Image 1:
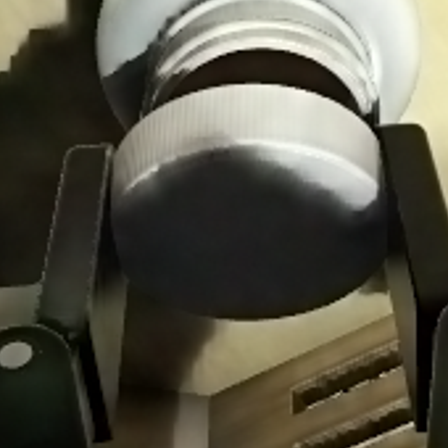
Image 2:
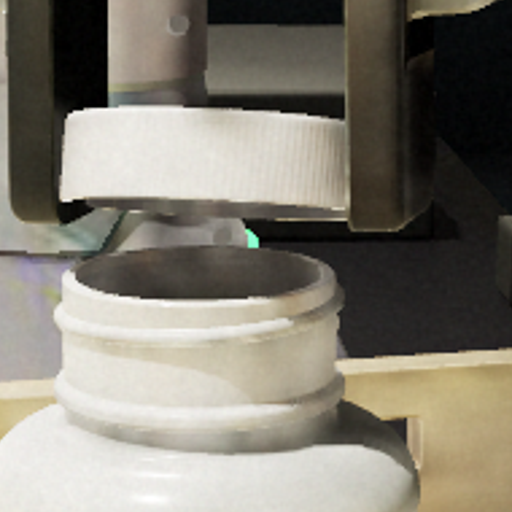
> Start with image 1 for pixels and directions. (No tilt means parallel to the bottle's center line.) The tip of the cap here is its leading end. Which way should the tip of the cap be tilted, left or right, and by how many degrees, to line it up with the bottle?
Right, 2 degrees
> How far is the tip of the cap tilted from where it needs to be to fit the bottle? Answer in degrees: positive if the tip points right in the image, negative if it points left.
-2°
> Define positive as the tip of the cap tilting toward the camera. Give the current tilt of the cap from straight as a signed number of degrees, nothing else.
15
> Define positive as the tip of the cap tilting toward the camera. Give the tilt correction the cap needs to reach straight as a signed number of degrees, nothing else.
-15
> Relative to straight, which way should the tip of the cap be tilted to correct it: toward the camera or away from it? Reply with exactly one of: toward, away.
away
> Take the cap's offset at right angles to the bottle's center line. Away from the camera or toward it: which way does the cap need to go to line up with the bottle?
toward
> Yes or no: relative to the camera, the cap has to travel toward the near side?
Yes
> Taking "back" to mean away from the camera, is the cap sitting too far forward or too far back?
too far back
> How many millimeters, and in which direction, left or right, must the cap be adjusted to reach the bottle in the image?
2.0 mm, right
